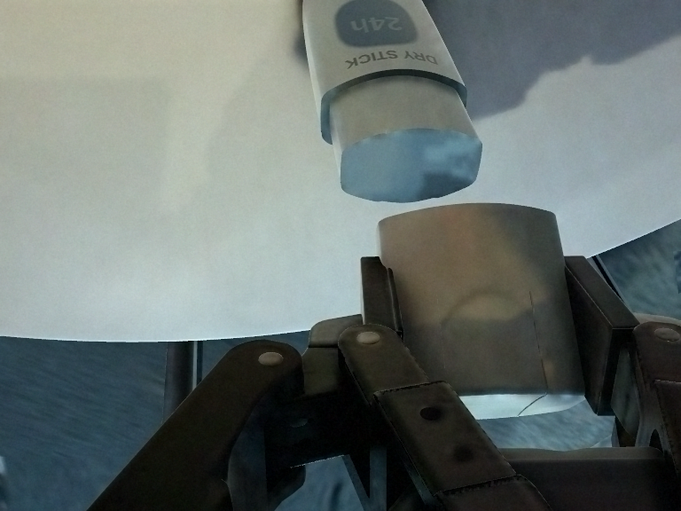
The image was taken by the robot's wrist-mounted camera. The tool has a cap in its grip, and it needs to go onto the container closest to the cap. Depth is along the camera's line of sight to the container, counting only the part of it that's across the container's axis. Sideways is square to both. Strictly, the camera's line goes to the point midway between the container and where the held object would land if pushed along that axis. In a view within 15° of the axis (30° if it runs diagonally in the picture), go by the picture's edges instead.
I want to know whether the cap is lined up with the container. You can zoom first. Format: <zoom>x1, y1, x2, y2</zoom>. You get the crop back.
<zoom>281, 70, 681, 470</zoom>
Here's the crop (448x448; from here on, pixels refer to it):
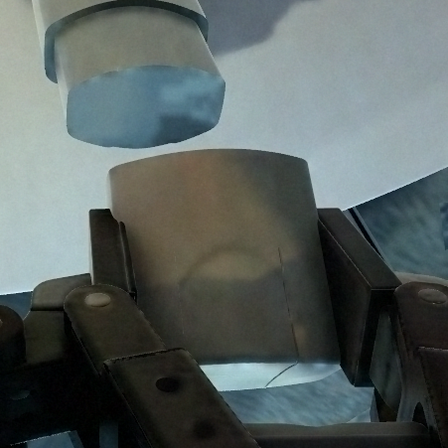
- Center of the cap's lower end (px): [203, 179]
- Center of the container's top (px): [145, 108]
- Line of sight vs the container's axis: 39 deg
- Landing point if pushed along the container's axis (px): [179, 117]

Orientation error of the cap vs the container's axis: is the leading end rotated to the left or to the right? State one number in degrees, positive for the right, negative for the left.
12

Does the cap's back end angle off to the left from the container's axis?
Yes

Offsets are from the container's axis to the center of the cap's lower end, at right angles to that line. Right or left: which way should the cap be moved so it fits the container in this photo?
left

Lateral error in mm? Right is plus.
7.2 mm

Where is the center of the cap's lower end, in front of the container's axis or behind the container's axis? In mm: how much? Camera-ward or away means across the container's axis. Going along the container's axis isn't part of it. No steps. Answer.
6.2 mm behind

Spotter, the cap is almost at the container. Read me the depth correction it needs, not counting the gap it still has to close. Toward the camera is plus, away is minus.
+6.2 mm

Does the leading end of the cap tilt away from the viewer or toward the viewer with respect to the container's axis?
Toward

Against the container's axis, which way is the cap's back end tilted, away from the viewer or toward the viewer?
Away
